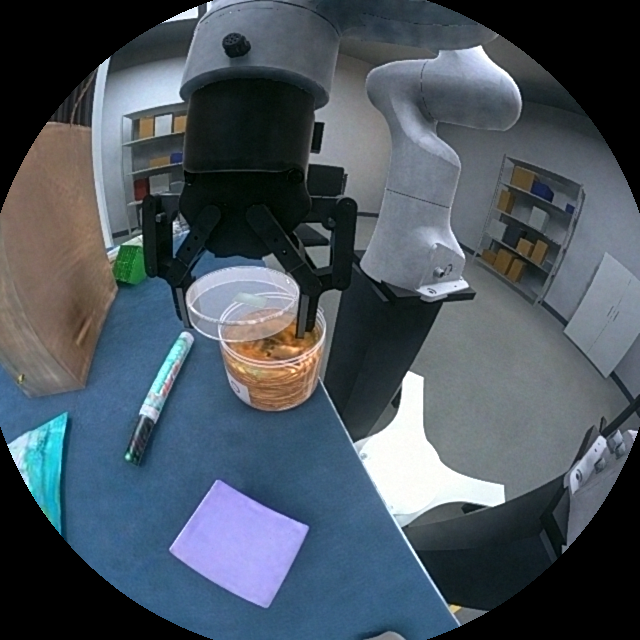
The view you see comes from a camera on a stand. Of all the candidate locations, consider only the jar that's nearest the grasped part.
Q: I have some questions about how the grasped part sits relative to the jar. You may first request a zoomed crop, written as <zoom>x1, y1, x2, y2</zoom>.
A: <zoom>110, 230, 400, 520</zoom>
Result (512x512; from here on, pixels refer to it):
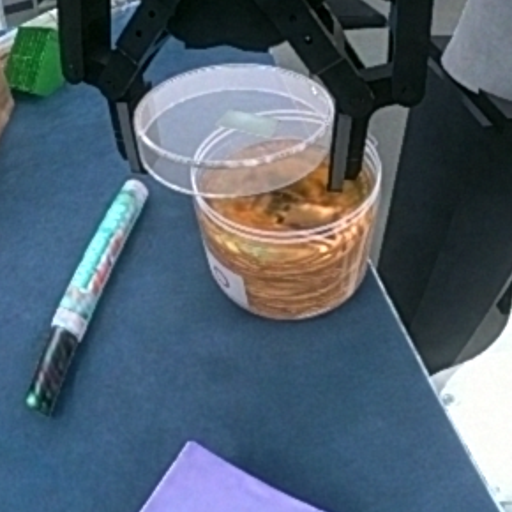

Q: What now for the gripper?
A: Swing the grasped part's tail end 2.5° towards the camera, pivoting on its leading end. Move the grasped part 20.9 mm right and 11.7 mm towards the camera. Then slide it straight on.

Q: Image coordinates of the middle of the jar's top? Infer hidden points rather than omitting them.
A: (285, 160)

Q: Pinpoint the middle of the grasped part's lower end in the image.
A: (234, 133)

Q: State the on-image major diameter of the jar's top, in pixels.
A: 192 px

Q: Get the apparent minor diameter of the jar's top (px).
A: 124 px

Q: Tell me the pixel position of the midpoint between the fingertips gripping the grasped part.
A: (237, 180)

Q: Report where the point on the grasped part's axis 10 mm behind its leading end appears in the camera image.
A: (233, 113)

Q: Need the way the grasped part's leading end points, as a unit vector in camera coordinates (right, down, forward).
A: [-0.13, 0.81, 0.58]

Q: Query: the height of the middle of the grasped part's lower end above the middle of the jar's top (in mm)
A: 7.3 mm

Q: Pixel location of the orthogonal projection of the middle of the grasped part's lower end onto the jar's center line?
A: (285, 146)

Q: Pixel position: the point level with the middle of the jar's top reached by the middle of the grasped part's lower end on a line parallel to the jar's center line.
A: (236, 147)
